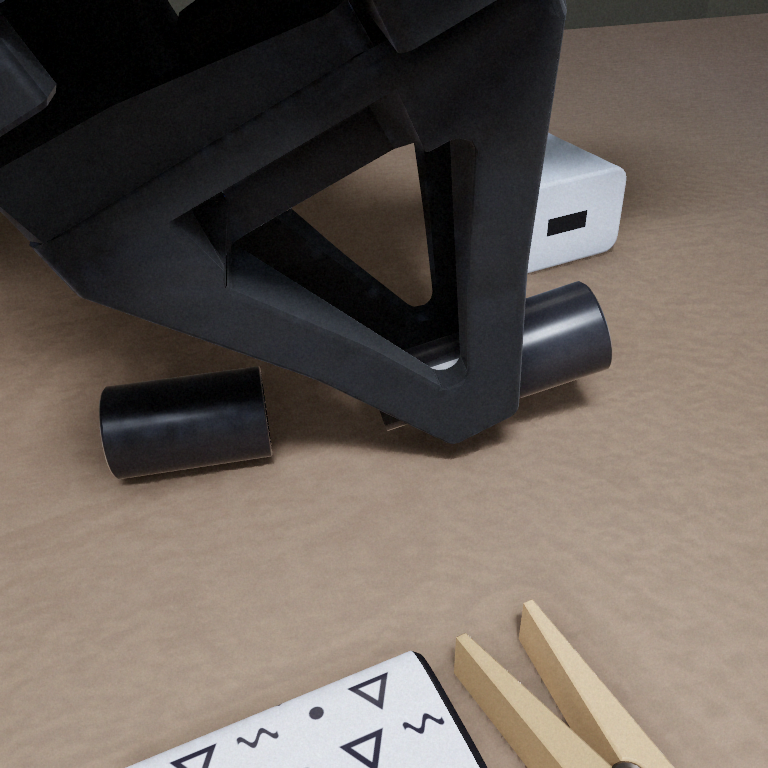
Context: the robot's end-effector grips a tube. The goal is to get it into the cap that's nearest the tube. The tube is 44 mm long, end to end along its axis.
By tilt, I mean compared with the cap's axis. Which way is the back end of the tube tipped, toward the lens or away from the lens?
Toward the lens
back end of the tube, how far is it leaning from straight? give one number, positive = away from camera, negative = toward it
-9°
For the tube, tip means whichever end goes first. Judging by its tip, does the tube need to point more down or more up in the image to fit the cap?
up
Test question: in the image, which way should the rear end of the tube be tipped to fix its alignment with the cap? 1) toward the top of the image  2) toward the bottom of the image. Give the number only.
2
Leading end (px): [376, 397]
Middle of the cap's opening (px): [266, 410]
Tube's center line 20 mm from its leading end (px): [476, 363]
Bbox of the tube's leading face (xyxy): [364, 363, 387, 430]
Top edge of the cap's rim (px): [260, 371]
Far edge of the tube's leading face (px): [377, 395]
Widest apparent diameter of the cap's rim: 80 px
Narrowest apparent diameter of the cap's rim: 1 px
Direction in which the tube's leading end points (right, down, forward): [-0.95, 0.32, 0.02]
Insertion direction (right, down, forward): [-0.98, 0.14, -0.14]
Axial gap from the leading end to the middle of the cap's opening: 20.9 mm
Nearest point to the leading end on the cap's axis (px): [372, 395]
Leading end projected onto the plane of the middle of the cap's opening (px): [266, 412]
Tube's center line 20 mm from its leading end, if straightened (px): [477, 382]
